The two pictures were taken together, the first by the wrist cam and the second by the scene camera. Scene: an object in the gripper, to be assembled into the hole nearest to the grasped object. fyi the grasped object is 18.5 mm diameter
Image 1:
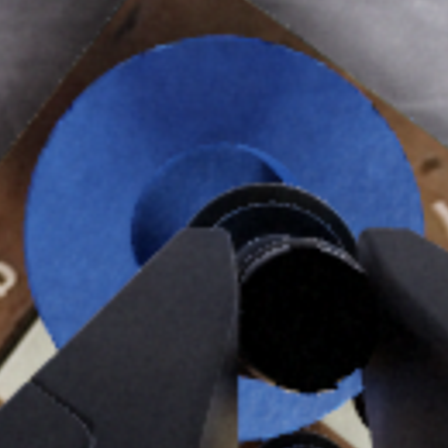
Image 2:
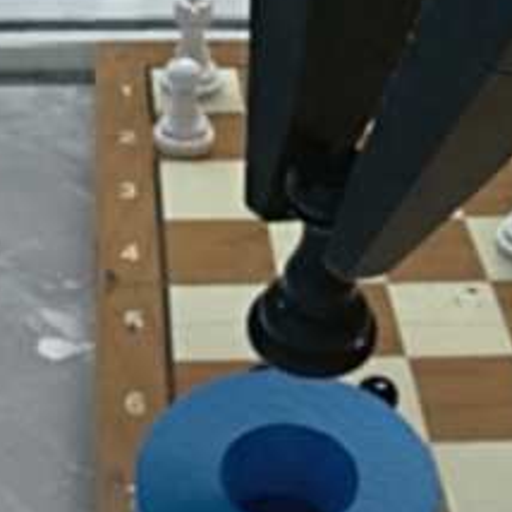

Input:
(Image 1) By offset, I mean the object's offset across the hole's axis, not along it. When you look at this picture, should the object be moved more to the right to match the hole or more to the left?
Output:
left
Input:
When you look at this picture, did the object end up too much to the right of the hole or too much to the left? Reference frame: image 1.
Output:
right
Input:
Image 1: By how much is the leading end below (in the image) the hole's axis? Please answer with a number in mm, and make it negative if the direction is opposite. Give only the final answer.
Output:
2.3
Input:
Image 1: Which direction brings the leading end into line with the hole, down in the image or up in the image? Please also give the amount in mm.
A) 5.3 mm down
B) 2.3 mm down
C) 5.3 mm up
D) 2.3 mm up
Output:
D
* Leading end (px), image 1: (265,278)
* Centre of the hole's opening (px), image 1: (223,235)
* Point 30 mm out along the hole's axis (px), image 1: (250,260)
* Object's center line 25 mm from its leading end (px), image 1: (301,314)
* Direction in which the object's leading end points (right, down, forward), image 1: [0.04, 0.11, 0.99]
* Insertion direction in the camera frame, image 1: [0.04, 0.11, 0.99]
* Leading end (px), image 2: (310,337)
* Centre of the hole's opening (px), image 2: (289,474)
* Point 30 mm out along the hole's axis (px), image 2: (314,322)
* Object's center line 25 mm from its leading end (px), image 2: (332,186)
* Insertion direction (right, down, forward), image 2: [0.08, 0.80, 0.59]
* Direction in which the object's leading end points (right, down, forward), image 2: [0.07, 0.80, 0.59]
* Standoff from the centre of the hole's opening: 24.7 mm
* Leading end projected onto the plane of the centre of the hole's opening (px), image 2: (291,459)
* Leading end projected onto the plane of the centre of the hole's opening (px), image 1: (241,255)
